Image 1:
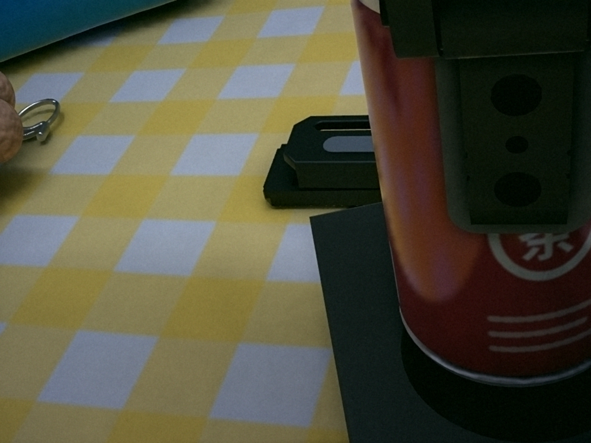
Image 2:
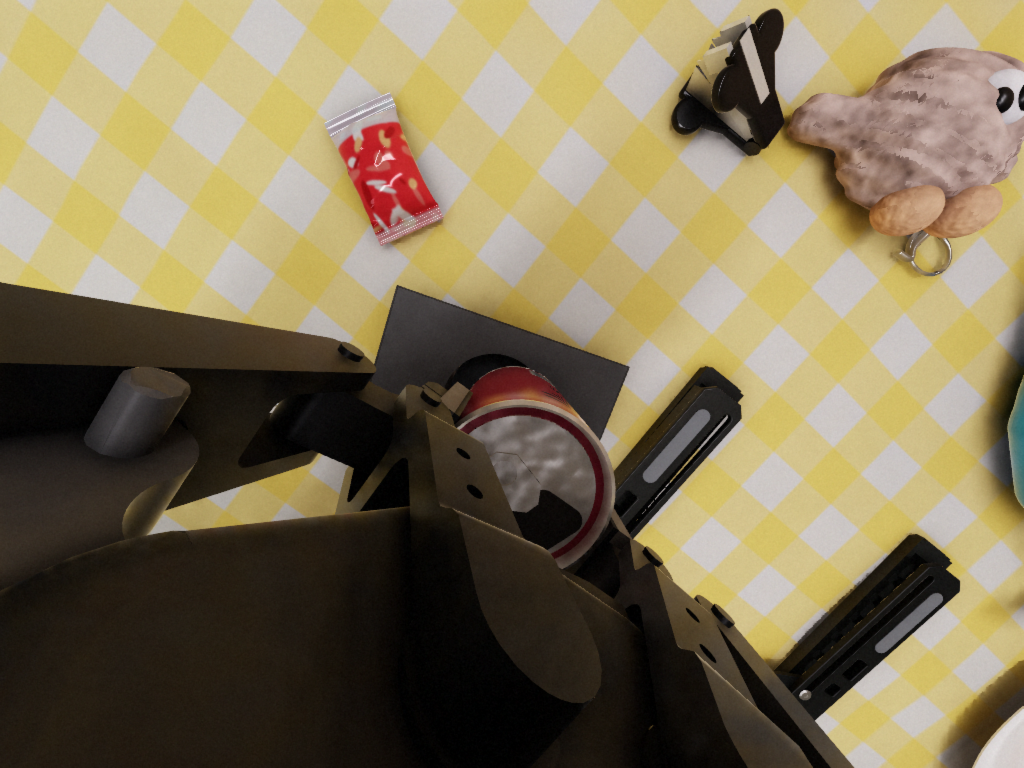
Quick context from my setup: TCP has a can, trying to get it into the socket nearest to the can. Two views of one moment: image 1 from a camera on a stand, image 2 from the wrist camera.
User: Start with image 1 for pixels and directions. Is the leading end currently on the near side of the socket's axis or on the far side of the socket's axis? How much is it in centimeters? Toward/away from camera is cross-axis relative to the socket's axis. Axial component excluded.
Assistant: Far side, 1.12 cm
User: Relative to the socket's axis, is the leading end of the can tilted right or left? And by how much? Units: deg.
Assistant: Right, 1°
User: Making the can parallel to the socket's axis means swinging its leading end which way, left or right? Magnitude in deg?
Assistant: Left, 1°
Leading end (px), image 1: (510, 300)
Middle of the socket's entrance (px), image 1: (518, 341)
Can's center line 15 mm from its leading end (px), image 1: (509, 252)
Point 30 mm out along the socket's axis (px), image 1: (517, 240)
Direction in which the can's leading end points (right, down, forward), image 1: [0.19, 0.75, 0.63]
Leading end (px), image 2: (513, 416)
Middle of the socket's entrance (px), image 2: (493, 405)
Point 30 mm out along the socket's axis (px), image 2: (490, 421)
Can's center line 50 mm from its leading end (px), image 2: (515, 449)
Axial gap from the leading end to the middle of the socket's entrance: 0.13 cm
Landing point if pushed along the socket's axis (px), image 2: (513, 415)
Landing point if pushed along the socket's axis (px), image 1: (511, 304)
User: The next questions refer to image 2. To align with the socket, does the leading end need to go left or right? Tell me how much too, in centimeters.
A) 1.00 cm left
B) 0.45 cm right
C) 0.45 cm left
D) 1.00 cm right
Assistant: A
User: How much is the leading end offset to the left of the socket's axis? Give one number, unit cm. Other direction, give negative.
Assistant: -1.00
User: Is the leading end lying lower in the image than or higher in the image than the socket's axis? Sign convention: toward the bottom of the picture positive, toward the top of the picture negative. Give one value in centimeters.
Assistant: 0.53
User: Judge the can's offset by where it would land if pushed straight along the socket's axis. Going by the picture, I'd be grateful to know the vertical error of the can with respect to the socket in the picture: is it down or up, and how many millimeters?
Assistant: Down, 5.3 mm
